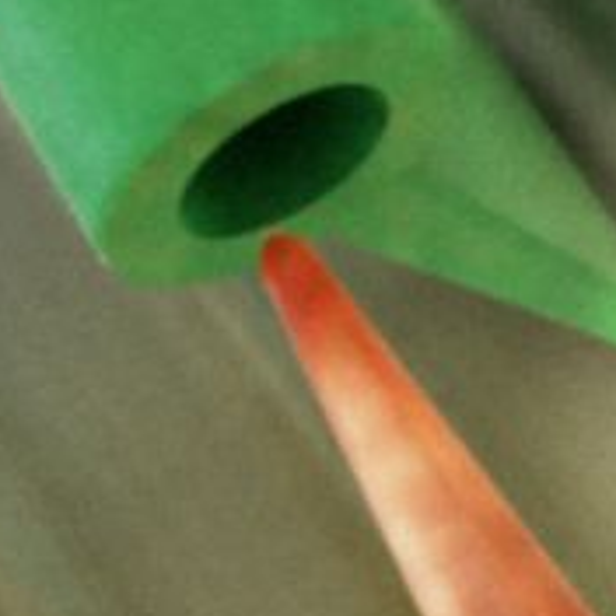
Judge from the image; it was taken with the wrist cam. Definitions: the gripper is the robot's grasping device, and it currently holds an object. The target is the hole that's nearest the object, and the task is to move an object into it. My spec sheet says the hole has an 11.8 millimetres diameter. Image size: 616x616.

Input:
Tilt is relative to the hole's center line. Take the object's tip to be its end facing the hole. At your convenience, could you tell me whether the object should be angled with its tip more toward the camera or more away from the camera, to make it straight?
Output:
Toward
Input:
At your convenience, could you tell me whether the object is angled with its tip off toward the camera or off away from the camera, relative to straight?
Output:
Away
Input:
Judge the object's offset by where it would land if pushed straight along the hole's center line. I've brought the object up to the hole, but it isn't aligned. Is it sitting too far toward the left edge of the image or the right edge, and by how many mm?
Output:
The left edge, 2.6 mm
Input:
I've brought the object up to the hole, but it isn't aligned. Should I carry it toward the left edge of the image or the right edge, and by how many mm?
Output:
The right edge, 2.6 mm
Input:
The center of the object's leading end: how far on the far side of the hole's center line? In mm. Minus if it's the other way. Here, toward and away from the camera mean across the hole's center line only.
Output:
+1.7
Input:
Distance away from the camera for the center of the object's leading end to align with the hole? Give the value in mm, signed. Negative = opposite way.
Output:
-1.7
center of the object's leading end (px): [263, 224]
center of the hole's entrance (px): [285, 162]
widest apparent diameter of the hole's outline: 240 px
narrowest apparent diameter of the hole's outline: 102 px
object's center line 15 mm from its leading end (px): [383, 419]
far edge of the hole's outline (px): [311, 205]
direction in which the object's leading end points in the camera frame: [-0.44, -0.59, 0.68]
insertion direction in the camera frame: [-0.52, -0.77, 0.36]
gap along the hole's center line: 1.4 mm
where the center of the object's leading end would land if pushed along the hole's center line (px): [249, 202]
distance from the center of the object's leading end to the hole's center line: 3.1 mm
